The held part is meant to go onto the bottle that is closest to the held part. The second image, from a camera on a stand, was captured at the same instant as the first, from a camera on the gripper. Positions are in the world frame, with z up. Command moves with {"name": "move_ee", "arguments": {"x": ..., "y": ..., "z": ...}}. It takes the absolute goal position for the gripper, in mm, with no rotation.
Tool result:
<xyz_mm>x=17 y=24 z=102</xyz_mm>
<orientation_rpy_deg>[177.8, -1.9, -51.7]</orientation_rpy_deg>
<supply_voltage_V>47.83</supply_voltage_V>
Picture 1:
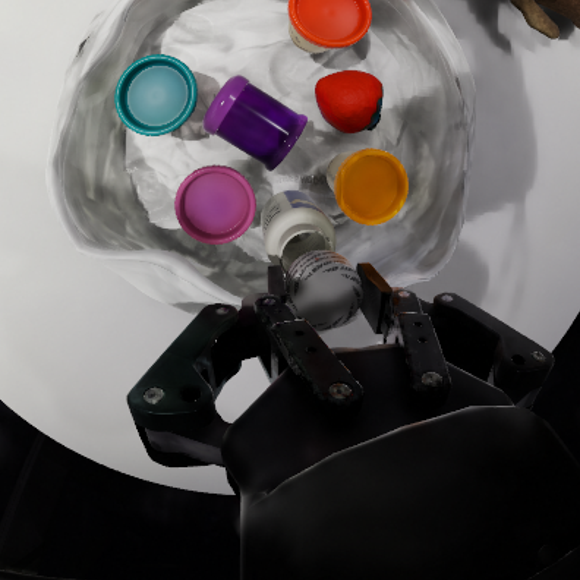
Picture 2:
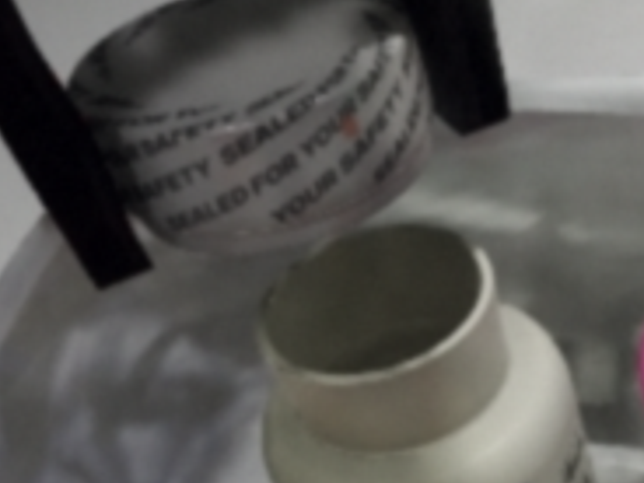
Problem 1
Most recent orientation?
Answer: [177.8, -1.9, -51.7]
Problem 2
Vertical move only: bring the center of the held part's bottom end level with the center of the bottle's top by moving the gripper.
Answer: {"name": "move_ee", "arguments": {"x": 17, "y": 24, "z": 83}}
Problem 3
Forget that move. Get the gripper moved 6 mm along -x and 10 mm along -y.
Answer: {"name": "move_ee", "arguments": {"x": 11, "y": 14, "z": 102}}
